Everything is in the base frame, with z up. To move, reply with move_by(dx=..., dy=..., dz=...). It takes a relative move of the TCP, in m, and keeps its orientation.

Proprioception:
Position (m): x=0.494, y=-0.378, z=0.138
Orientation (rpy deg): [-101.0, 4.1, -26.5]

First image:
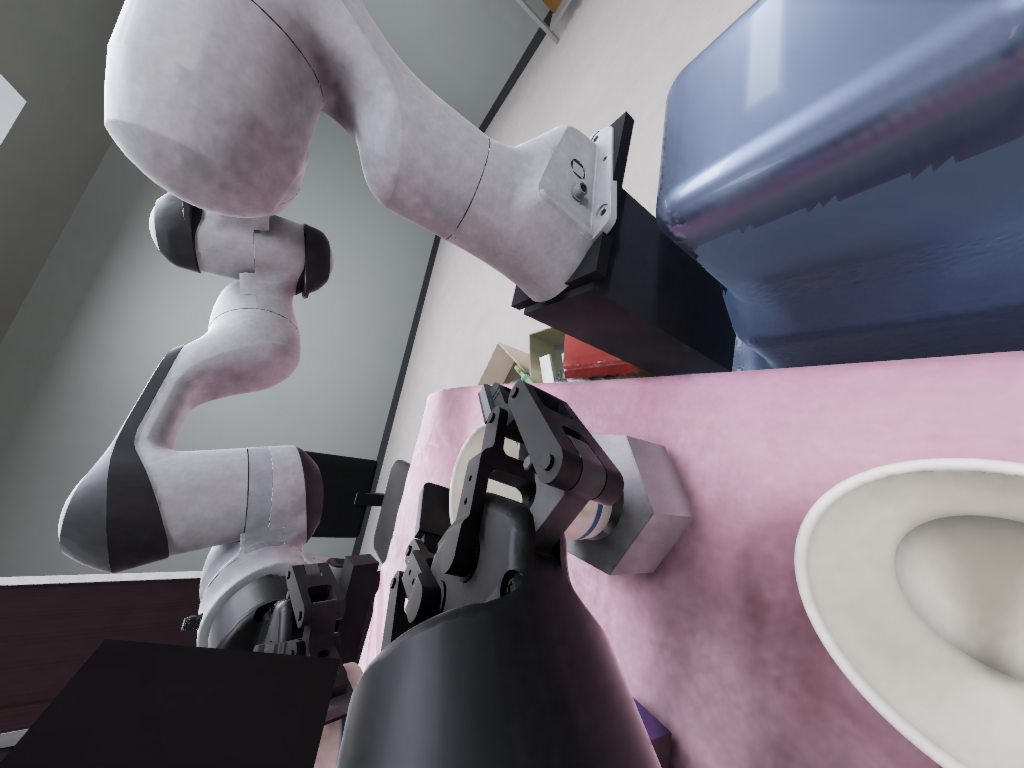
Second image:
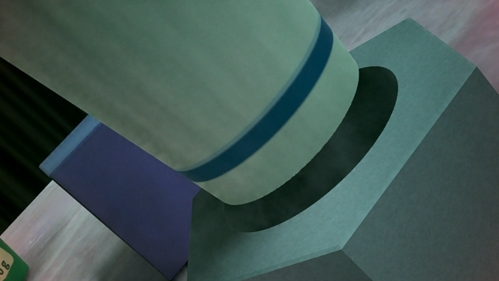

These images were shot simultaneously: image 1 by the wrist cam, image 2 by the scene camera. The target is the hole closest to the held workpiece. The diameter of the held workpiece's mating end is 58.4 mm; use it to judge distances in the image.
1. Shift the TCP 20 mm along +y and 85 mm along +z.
move_by(dx=0.000, dy=0.020, dz=0.085)
